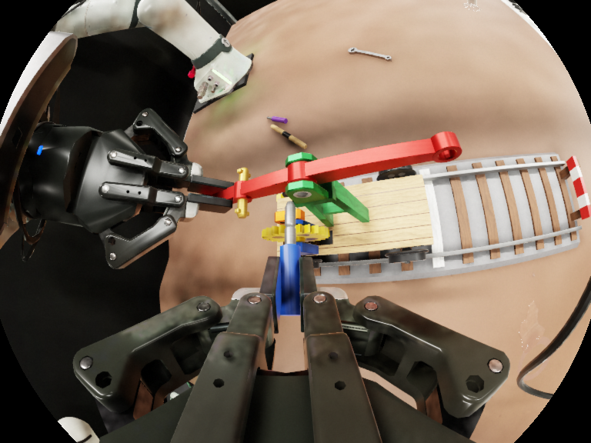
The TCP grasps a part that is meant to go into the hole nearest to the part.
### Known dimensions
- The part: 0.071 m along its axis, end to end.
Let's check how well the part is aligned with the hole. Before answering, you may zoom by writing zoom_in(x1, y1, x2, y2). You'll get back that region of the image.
zoom_in(250, 160, 350, 260)
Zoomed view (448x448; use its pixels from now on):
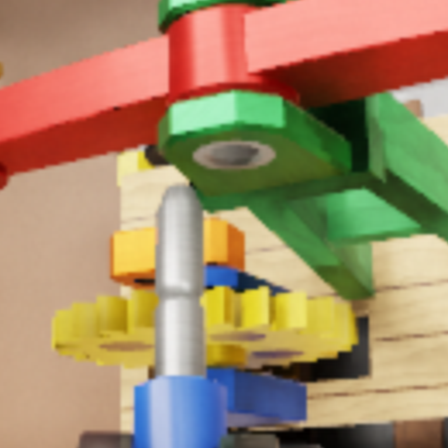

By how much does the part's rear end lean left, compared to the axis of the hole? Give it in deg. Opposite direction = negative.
0

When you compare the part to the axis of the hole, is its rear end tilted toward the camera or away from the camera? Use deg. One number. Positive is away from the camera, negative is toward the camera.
-14

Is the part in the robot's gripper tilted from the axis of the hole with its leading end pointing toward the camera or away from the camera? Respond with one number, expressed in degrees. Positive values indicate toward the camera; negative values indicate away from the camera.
-14

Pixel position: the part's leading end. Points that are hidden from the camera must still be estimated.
(180, 191)

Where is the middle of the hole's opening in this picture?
(234, 154)

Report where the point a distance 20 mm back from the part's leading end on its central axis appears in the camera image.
(179, 314)

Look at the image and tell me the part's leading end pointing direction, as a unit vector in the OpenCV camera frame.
[-0.01, -0.89, 0.46]

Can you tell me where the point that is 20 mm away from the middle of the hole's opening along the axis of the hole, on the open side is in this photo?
(238, 288)

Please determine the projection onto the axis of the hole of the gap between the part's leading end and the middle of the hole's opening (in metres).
0.0046 m

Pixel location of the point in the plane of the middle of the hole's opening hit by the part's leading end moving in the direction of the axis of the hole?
(179, 162)

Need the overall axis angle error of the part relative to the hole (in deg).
14 degrees
